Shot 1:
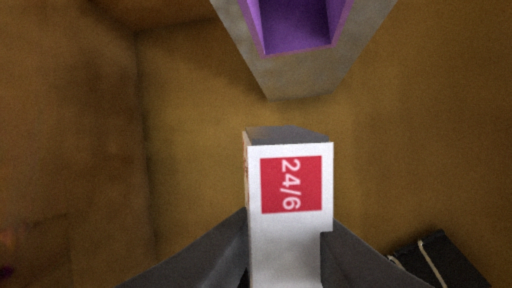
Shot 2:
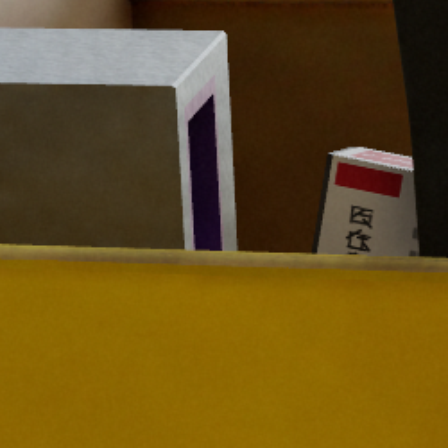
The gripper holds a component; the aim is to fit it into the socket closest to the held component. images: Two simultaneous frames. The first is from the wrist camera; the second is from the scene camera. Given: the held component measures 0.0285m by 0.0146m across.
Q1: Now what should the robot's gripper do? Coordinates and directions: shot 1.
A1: Swing the component's rear end 6 degrees right and 8 degrees towards the camera, pivoting on its leading end. Roll it 12 degrees counterclockwise, as seen from its rear end. Shift the component 7 mm right and 4 mm towards the camera. Then push it straight in.

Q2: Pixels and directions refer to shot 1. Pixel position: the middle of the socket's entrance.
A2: (298, 24)

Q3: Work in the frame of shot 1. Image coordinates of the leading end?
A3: (277, 130)

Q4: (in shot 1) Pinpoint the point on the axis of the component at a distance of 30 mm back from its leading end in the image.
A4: (280, 259)

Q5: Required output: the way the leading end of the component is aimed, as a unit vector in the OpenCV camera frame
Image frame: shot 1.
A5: [-0.03, -0.99, -0.13]

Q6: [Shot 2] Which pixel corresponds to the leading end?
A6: (325, 239)

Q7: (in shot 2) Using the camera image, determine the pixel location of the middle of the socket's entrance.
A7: (205, 200)

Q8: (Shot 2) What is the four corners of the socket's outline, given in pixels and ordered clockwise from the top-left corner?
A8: (213, 92), (223, 275), (197, 310), (187, 122)

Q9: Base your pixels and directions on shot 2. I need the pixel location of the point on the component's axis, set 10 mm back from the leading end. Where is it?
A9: (386, 251)

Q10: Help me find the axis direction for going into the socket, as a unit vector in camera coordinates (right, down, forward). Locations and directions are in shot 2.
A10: [-0.97, -0.01, 0.23]

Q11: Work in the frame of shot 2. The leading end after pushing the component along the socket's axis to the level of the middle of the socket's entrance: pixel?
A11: (196, 235)

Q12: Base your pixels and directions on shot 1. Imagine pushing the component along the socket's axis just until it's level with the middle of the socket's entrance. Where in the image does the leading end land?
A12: (266, 36)

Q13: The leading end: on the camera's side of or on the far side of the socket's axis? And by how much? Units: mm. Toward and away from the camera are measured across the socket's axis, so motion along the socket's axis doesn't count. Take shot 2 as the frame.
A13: Camera's side, 5 mm

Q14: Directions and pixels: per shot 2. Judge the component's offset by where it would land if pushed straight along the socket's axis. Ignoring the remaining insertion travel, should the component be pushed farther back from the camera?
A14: Yes.
